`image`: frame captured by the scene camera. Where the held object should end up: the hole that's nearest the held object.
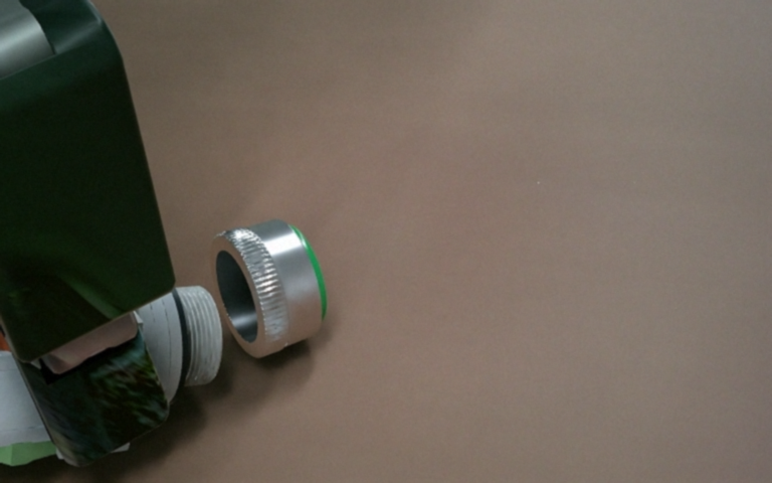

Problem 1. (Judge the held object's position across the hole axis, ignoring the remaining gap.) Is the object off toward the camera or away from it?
toward
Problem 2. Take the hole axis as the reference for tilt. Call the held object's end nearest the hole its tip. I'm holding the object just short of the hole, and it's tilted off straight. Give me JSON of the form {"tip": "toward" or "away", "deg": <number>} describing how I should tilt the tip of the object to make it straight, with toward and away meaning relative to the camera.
{"tip": "toward", "deg": 8}
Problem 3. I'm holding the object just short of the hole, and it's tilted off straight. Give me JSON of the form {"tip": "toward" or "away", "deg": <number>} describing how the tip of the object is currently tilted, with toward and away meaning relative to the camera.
{"tip": "away", "deg": 8}
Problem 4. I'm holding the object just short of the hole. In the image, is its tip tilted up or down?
Down
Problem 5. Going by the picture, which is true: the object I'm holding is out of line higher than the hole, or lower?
lower
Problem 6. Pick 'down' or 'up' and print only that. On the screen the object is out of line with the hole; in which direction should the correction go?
up
